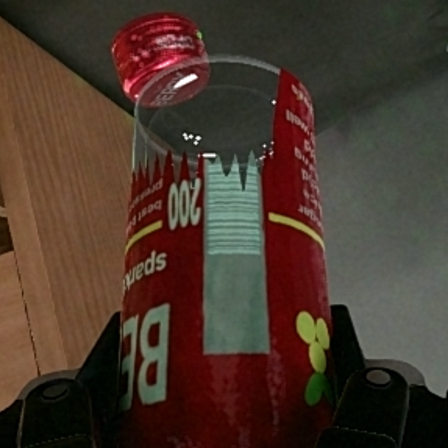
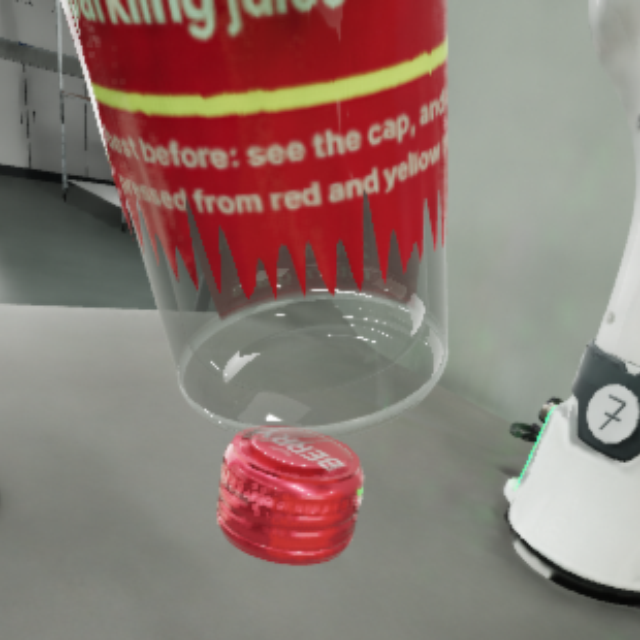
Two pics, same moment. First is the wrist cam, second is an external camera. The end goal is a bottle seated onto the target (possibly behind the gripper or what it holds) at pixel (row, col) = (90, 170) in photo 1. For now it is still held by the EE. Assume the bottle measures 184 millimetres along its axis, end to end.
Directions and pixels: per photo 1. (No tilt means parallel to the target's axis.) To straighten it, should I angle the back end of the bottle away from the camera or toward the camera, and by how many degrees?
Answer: Away from the camera, 17.0 degrees

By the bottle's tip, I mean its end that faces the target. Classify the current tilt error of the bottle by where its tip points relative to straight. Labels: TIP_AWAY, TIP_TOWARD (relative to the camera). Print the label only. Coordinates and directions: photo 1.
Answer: TIP_AWAY

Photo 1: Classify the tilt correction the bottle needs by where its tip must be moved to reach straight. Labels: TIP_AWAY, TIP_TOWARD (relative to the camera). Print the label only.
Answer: TIP_TOWARD

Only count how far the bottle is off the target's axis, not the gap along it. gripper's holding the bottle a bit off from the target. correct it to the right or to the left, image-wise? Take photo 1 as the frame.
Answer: to the left

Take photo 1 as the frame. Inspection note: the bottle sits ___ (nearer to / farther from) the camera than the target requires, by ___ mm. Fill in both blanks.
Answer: Farther from, 1.6 mm

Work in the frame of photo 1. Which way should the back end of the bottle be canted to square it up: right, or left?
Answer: It should be canted right.
